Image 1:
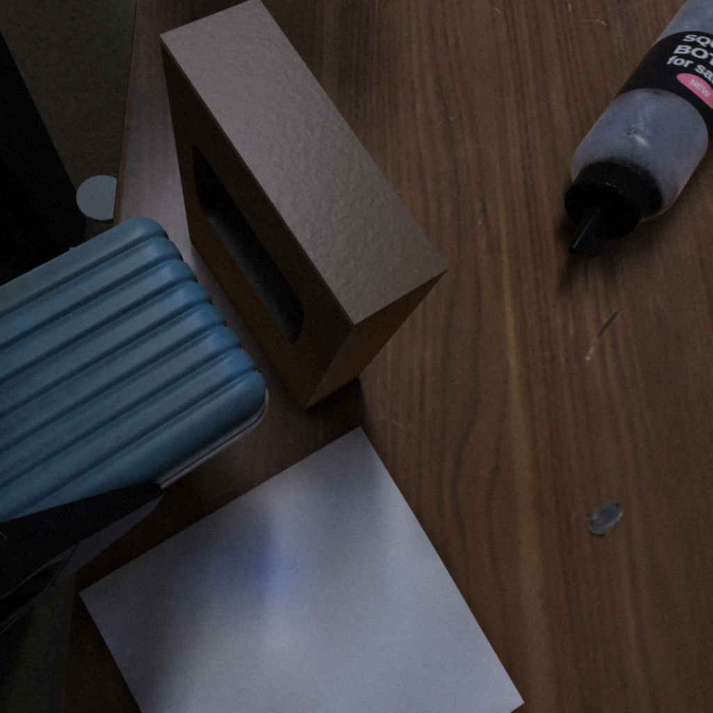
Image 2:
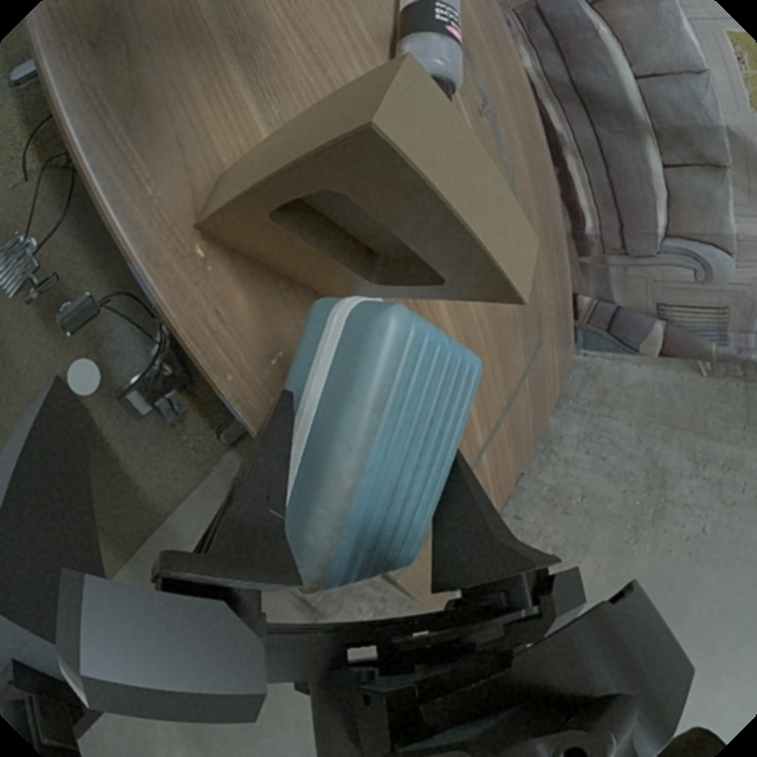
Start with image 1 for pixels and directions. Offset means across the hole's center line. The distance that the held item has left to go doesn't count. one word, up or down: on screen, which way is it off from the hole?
down
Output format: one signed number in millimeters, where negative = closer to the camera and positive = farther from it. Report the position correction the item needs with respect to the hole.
26
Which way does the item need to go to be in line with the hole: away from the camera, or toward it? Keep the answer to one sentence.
It needs to go away from the camera.
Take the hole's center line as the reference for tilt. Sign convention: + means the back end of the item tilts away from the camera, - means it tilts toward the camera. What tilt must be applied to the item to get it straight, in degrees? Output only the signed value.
-2
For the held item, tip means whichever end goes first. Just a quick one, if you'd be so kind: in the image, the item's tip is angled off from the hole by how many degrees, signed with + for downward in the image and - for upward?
-2°
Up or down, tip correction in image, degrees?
Down 2°
